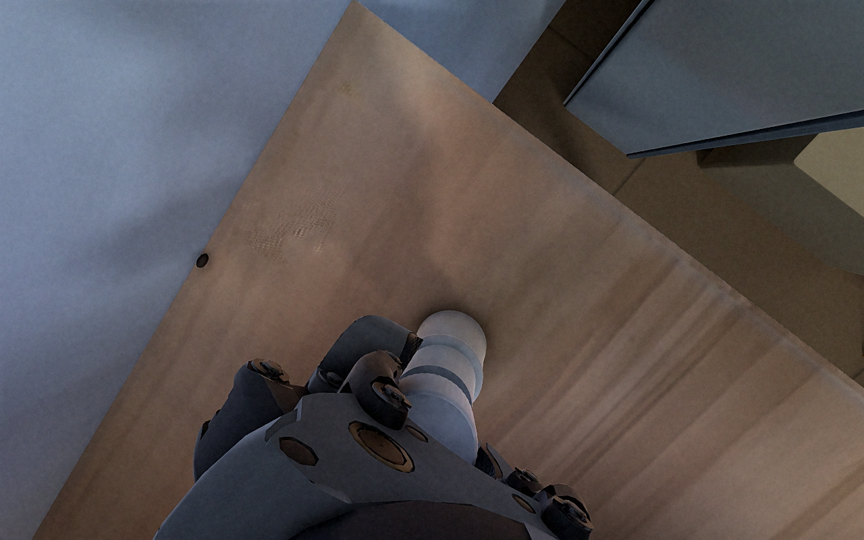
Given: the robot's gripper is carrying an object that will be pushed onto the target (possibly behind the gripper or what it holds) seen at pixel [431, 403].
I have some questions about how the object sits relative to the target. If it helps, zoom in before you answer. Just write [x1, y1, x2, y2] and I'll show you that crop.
[360, 340, 520, 500]
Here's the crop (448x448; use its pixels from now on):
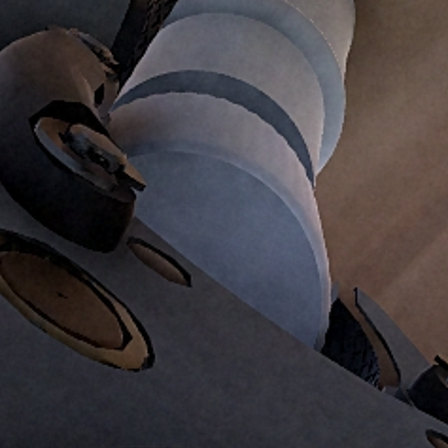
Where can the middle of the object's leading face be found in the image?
(181, 228)
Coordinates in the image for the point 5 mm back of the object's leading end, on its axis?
(180, 241)
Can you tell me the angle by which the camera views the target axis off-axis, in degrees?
29°
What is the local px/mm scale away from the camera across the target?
6.4
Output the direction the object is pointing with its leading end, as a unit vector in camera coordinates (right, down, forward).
[0.02, -0.01, 1.00]
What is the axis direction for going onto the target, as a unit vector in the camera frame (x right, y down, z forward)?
[0.16, -0.20, 0.97]
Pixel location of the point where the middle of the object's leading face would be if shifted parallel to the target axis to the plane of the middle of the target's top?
(194, 189)
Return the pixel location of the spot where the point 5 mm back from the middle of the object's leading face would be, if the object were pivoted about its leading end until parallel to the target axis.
(175, 248)
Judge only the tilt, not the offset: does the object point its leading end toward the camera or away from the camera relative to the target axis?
away
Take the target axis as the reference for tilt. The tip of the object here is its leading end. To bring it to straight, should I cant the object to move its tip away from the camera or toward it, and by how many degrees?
Tip toward the camera, 13°
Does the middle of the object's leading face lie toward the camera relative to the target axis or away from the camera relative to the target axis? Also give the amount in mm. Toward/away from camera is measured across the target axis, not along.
away, 2 mm
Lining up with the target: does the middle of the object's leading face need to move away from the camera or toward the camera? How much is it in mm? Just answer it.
toward, 2 mm
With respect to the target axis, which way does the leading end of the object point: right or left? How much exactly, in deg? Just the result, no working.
left, 4°
